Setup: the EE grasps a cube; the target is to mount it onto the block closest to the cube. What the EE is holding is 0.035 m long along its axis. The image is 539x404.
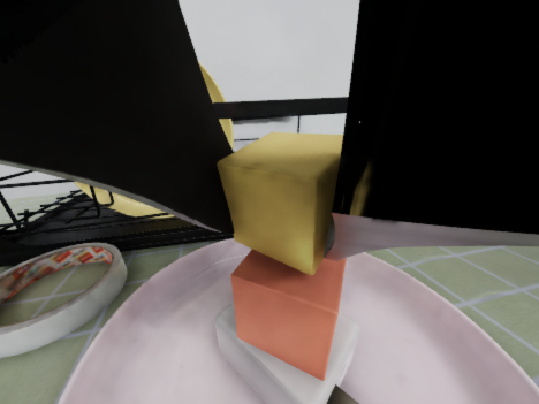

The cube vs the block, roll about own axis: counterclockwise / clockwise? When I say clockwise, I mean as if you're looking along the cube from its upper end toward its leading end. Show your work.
Across its leading end, its midline runs from [257, 219] to [332, 245]
Matched to the block, that would run from [254, 223] to [335, 239]
So it's rolled about 11° clockwise
=> Clockwise
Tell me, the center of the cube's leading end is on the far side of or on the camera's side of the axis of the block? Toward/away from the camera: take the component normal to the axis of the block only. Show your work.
Leading end at [290, 230], block at [293, 259]
Gap along the axis ≈ 6.0 mm
Pushed straight on, it lands at [290, 242]
Its miss has a component of 15.9 px away from the camera
Scale that way ≈ 1.46 px/mm
Offset = 15.9 / 1.46 = 10.9 mm
=> Far side
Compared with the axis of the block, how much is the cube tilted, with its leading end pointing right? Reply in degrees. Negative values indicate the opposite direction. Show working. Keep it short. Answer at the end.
Leading end at [290, 230]
30 mm back along its center line: [288, 162]
If it were straight, that would be at [294, 157]
The difference has a component of 5.5 px left
At about 2.99 px/mm, that's 5.5 / 2.99 = 1.8 mm
Its upper end leans asin(1.8 / 30) = 3° that way, so its leading end points right
=> 3
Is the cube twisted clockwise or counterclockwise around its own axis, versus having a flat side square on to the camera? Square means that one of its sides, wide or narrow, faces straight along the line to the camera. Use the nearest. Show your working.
Across its leading end, its midline runs from [257, 219] to [332, 245]
Square to the camera, that would run from [250, 231] to [334, 229]
So it's rolled about 30° clockwise
=> Clockwise
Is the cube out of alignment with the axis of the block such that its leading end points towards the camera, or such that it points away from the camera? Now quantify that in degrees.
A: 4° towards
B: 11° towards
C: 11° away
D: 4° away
C
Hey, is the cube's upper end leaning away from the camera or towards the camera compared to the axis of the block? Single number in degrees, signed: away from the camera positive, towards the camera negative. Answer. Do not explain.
-11
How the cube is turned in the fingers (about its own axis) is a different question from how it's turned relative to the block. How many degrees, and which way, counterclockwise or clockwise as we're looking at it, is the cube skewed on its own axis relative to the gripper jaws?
11 degrees clockwise
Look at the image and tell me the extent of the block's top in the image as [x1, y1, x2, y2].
[229, 228, 348, 313]
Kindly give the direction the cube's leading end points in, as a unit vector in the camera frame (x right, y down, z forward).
[0.16, 0.81, 0.57]
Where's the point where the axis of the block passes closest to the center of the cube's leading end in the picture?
[294, 245]
